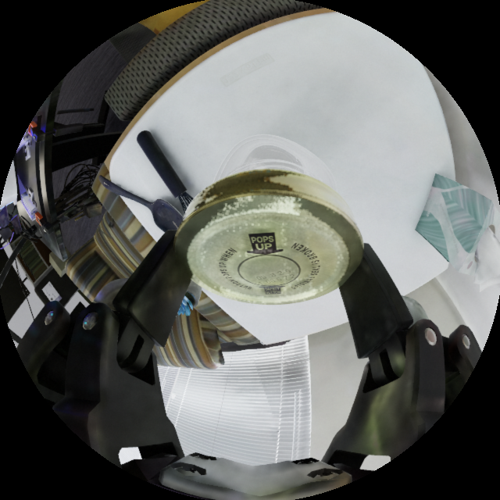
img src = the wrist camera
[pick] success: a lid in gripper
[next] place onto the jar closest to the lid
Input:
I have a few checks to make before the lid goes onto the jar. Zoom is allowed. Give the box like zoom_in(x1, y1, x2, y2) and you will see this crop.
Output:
zoom_in(120, 110, 380, 370)
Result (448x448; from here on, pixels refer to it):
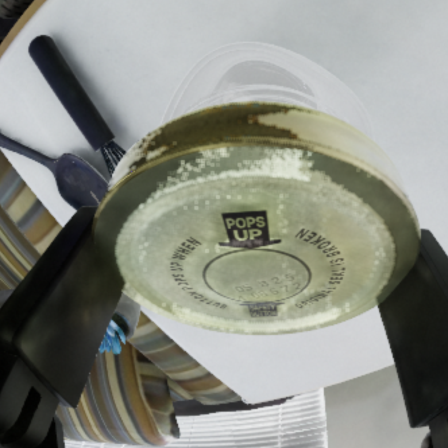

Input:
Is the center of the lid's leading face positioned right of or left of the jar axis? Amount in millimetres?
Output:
Left, 1 mm

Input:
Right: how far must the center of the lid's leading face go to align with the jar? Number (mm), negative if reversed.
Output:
+1

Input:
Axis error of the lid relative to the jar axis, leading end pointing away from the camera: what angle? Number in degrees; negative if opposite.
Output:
-19

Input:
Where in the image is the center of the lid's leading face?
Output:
(256,239)

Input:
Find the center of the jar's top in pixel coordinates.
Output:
(262,210)

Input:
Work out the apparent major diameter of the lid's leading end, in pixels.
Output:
298 px

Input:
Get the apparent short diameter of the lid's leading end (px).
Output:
204 px

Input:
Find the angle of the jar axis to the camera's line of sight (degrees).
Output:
28°

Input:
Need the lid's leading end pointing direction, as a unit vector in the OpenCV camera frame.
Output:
[0.08, -0.80, 0.60]

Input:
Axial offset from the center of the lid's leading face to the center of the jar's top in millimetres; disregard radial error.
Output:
13 mm

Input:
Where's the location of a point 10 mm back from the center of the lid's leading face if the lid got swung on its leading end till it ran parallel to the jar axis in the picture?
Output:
(255,267)

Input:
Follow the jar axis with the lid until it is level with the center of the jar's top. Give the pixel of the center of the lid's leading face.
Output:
(257,210)
